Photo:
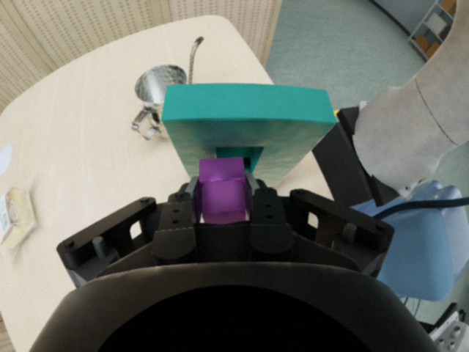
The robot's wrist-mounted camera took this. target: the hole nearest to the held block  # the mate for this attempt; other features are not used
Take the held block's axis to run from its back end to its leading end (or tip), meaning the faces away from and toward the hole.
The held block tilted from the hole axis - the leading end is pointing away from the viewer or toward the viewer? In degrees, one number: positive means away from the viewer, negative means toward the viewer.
14

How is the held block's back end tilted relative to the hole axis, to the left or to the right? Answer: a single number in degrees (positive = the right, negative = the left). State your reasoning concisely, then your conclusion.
Leading end at (222, 180)
30 mm back along its center line: (224, 215)
If it were straight, that would be at (223, 217)
The difference has a component of 1.2 px to the right
At about 1.3 px/mm, that's 1.2 / 1.3 = 0.9 mm
Its back end leans asin(0.9 / 30) = 2° that way, so its leading end points to the left
Final answer: 2

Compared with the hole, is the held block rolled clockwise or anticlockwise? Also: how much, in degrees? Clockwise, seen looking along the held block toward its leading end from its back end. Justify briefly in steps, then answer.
Across its leading end, its midline runs from (204, 181) to (241, 179)
Matched to the hole, that would run from (204, 181) to (241, 180)
So it's rolled about 2° anticlockwise
Final answer: Anticlockwise, 2 degrees

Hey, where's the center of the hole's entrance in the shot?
(236, 163)

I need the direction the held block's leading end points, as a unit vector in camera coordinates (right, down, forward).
[-0.07, -0.85, 0.52]

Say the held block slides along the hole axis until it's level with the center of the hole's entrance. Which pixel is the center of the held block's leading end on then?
(222, 163)

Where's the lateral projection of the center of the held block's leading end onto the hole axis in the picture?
(237, 181)
